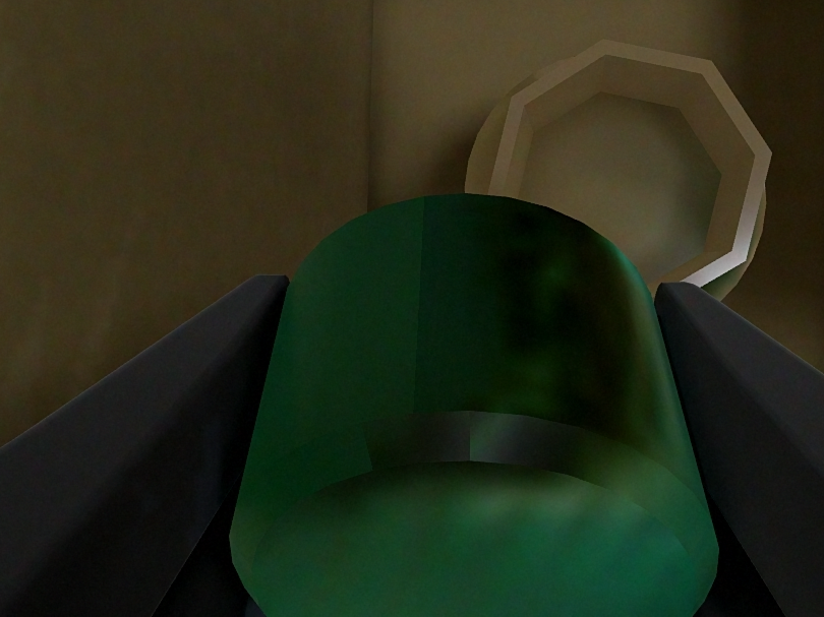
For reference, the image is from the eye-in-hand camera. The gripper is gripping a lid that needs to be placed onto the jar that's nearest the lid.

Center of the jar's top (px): [626, 176]
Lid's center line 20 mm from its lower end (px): [466, 556]
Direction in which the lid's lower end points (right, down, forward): [0.04, -0.60, 0.80]
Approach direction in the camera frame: [0.16, 0.02, 0.99]
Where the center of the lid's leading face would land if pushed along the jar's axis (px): [482, 331]
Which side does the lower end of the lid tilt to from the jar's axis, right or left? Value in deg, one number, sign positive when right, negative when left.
-5.1
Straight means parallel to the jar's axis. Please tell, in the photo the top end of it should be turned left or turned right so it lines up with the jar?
left
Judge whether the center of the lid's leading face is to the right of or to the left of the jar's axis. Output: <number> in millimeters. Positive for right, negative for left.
-13.8
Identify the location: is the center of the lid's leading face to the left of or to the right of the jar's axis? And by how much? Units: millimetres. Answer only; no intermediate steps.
Left, 13.8 mm
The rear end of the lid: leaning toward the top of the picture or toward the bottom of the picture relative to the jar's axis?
Down
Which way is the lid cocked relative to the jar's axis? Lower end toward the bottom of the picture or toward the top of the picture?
Up
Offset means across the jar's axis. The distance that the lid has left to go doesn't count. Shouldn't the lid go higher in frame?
Yes
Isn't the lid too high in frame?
No
